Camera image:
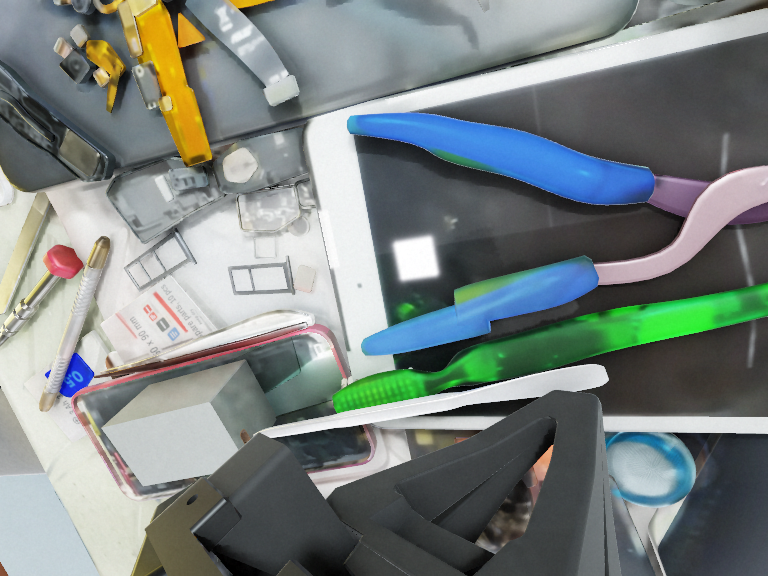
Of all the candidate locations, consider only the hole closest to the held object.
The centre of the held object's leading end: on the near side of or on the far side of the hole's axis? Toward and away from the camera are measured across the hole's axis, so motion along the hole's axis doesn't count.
Far side
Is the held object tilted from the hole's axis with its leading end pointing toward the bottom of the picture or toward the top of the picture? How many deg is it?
Up, 1 degree
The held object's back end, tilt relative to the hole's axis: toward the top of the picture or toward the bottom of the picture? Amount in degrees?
Down, 1 degree
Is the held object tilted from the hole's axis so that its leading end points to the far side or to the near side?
Far side
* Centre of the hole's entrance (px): [245, 438]
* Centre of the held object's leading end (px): [253, 435]
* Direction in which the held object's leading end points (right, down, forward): [-0.84, 0.28, 0.46]
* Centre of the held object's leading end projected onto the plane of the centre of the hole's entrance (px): [249, 436]
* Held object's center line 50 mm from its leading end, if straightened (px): [351, 415]
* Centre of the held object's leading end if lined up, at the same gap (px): [249, 437]
